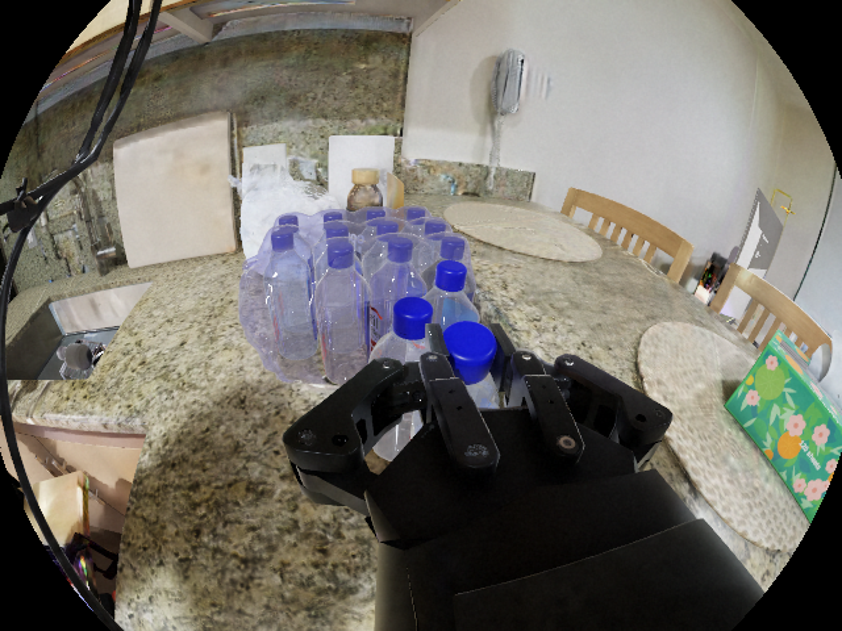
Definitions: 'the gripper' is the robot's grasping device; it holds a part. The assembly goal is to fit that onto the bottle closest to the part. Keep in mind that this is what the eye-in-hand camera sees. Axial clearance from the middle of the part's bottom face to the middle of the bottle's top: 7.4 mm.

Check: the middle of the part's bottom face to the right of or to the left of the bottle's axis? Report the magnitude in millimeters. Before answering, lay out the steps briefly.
Leading end at [464, 363], bottle at [480, 374]
Gap along the axis ≈ 7.4 mm
Pushed straight on, it lands at [461, 372]
Its miss has a component of 18.0 px left
Scale that way ≈ 1.76 px/mm
Offset = 18.0 / 1.76 = 10.2 mm
So: Left, 10.2 mm
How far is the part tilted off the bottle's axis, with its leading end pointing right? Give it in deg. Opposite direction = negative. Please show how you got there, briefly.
Leading end at [464, 363]
20 mm back along its center line: [469, 339]
If it were straight, that would be at [471, 334]
The difference has a component of 0.0 px right
At about 1.98 px/mm, that's 0.0 / 1.98 = 0.0 mm
Its rear end leans asin(0.0 / 20) = 0° that way
So: 0
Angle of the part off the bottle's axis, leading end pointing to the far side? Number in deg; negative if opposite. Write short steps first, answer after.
Leading end at [464, 363]
20 mm back along its center line: [469, 339]
If it were straight, that would be at [471, 334]
The difference has a component of 4.6 px to the near side
At about 1.19 px/mm, that's 4.6 / 1.19 = 3.9 mm
Its rear end leans asin(3.9 / 20) = 11° that way, so its leading end points to the far side
So: 11
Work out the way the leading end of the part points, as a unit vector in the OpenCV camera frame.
[-0.03, 0.71, 0.71]
